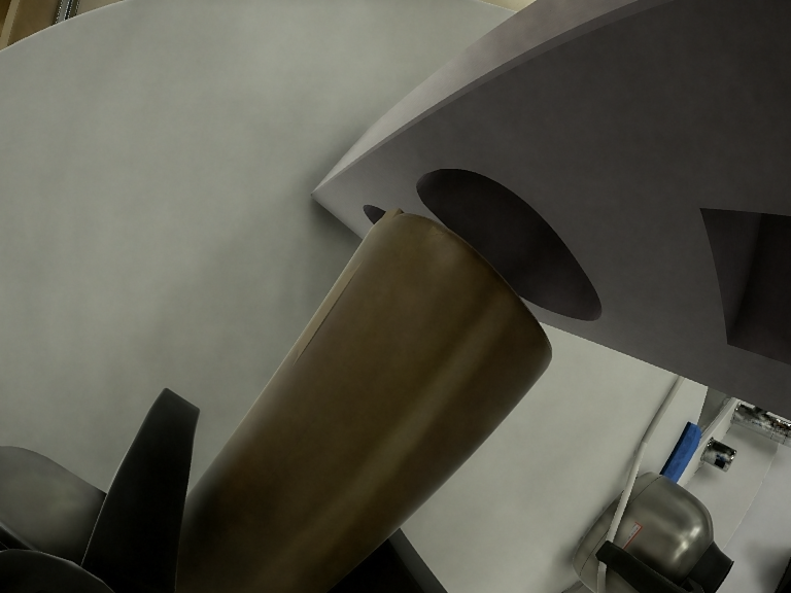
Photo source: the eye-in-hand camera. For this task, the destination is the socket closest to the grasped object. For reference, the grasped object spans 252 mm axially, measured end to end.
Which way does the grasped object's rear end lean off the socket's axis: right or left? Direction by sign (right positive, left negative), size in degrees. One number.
-1

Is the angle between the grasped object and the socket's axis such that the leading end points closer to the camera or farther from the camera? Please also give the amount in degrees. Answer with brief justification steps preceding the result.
If it were straight, the grasped object would be seen about 78° from end-on
It's seen about 73° from end-on
Its rear end leans 78 - 73 = 5° closer to the camera, so its leading end points farther from the camera
Answer: Farther, 5°
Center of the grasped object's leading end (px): [470, 286]
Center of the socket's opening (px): [509, 252]
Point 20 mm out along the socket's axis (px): [433, 357]
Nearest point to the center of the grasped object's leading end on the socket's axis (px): [480, 293]
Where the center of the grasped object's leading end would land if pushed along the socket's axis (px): [499, 245]
